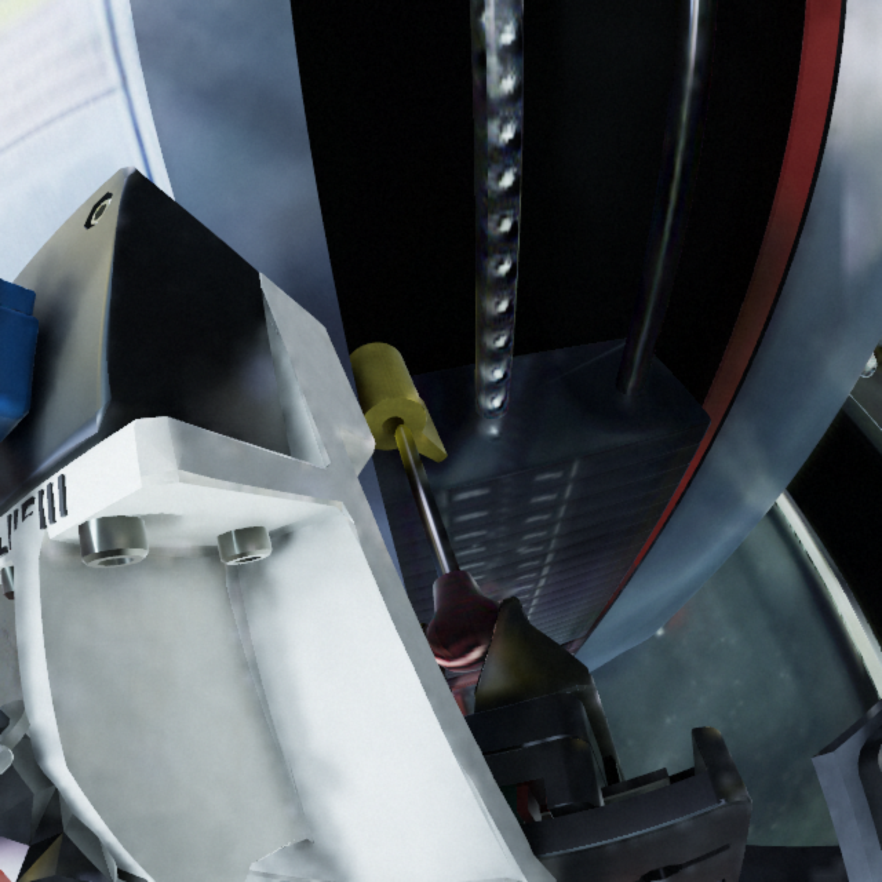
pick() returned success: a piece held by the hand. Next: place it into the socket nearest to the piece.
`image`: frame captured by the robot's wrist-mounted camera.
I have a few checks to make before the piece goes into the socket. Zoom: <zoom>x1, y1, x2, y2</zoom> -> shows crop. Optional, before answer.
<zoom>340, 370, 480, 510</zoom>
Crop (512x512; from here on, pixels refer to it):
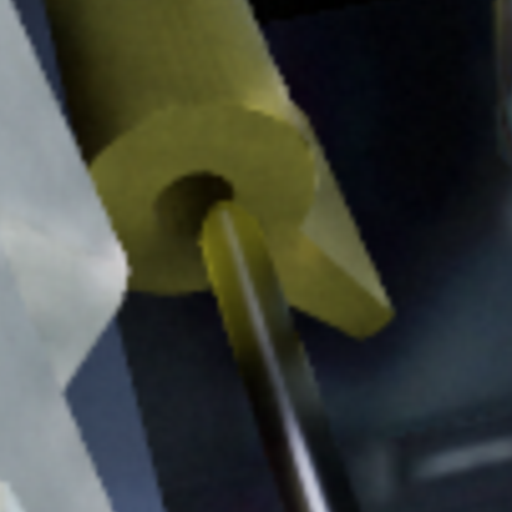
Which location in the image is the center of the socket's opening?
(194, 204)
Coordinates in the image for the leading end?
(223, 212)
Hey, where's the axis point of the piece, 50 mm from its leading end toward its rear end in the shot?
(313, 484)
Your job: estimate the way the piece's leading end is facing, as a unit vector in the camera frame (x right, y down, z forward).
[-0.26, -0.62, 0.74]
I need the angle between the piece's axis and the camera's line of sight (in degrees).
39°
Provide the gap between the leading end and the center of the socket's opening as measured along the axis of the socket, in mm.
3.0 mm
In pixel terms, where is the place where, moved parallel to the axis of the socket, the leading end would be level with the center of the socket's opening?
(217, 197)
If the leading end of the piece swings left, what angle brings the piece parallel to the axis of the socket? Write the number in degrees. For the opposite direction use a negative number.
1
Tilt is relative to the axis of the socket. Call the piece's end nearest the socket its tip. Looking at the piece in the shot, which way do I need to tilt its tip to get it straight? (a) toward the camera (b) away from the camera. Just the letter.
a
